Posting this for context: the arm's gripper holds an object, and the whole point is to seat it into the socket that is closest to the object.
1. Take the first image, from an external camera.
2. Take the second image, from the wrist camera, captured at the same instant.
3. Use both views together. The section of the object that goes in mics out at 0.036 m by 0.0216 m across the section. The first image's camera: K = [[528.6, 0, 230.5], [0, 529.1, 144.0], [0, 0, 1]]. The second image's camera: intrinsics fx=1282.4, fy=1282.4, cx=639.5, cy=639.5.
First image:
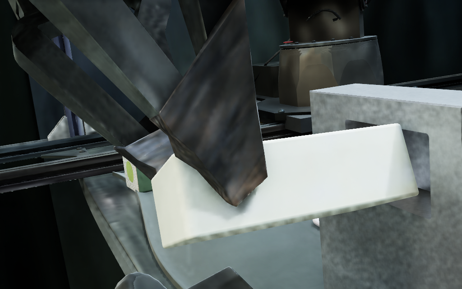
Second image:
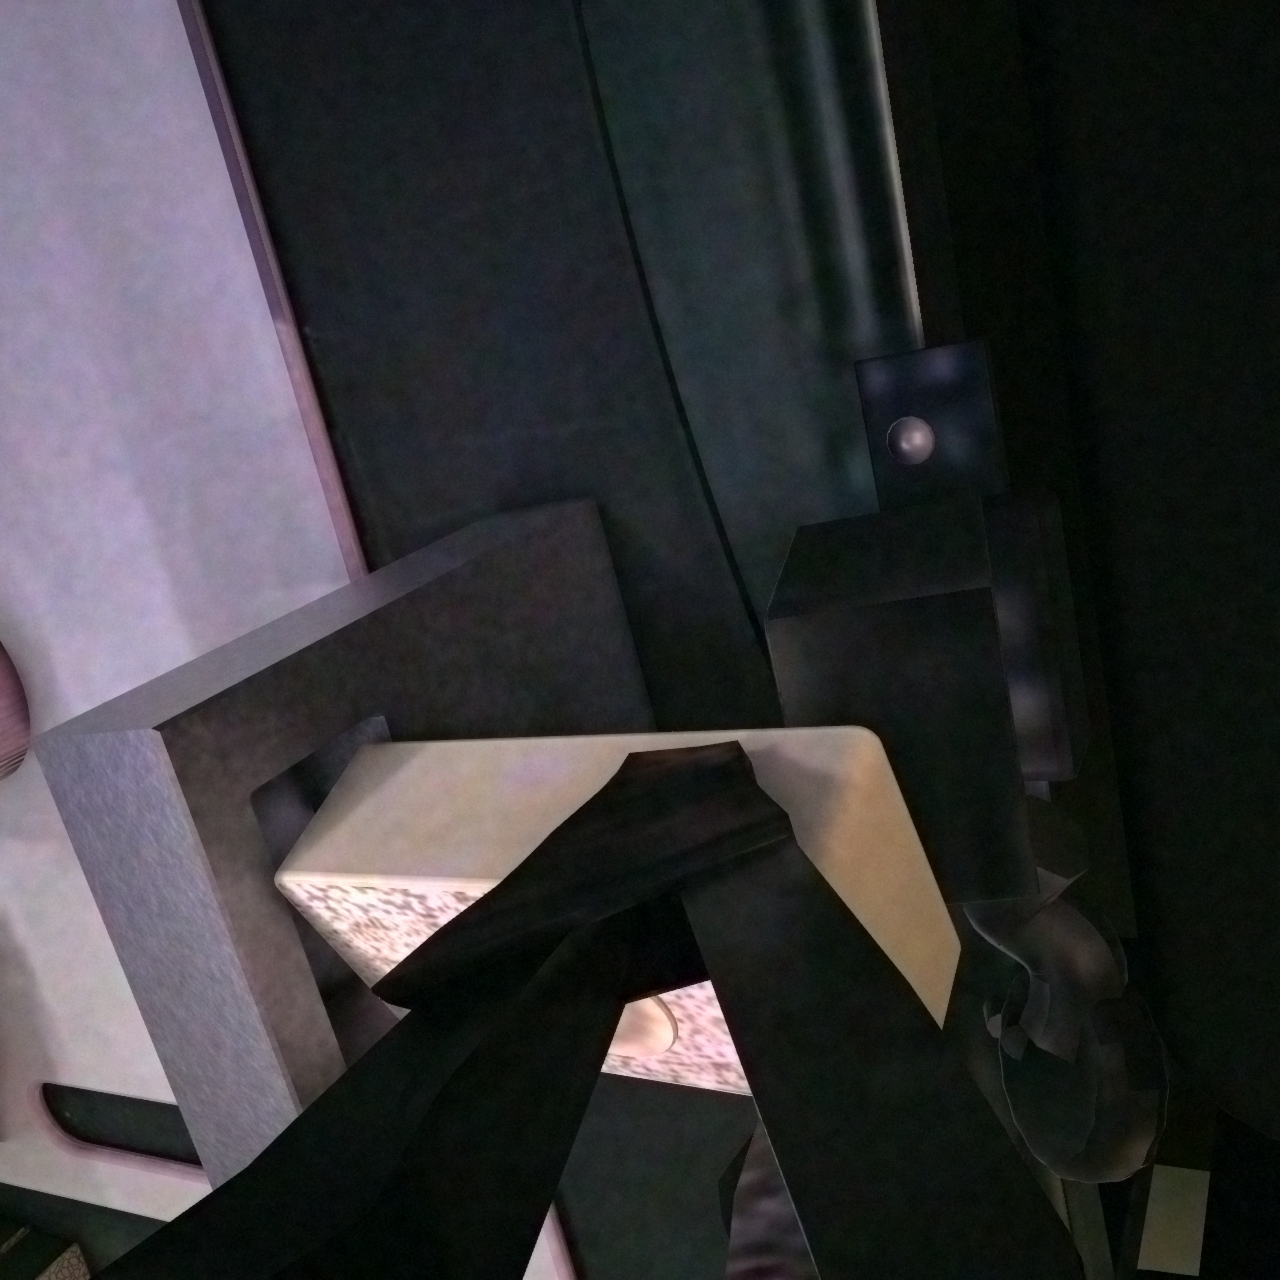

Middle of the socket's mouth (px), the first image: (384, 165)
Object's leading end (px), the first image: (377, 169)
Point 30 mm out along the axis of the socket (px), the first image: (302, 183)
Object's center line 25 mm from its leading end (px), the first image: (309, 181)
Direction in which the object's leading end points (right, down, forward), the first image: [0.92, -0.12, 0.37]
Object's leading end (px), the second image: (388, 895)
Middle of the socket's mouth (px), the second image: (367, 890)
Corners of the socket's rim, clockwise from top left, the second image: (247, 794), (381, 708), (467, 970), (353, 1085)
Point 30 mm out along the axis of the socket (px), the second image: (562, 891)
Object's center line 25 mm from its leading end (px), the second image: (542, 902)
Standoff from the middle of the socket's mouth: 2 mm
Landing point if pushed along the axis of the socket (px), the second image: (379, 895)
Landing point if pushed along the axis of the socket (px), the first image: (381, 169)
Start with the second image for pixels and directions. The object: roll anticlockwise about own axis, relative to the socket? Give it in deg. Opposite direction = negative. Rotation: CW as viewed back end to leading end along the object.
22.9
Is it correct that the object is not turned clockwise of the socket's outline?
Yes
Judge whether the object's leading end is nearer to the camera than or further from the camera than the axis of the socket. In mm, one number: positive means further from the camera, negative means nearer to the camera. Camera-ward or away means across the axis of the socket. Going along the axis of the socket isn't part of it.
2
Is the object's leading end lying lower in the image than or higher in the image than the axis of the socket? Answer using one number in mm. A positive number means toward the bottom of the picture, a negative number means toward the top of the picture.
1
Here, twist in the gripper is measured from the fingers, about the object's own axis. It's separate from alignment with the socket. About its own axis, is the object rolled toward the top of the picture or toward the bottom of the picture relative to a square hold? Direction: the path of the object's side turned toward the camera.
Down
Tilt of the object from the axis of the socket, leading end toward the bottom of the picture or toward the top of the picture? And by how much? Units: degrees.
1.7° up
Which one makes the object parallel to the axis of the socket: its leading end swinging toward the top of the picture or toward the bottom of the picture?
Down
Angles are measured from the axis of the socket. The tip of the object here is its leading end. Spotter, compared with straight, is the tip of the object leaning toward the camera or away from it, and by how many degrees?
Away from the camera, 2.5°
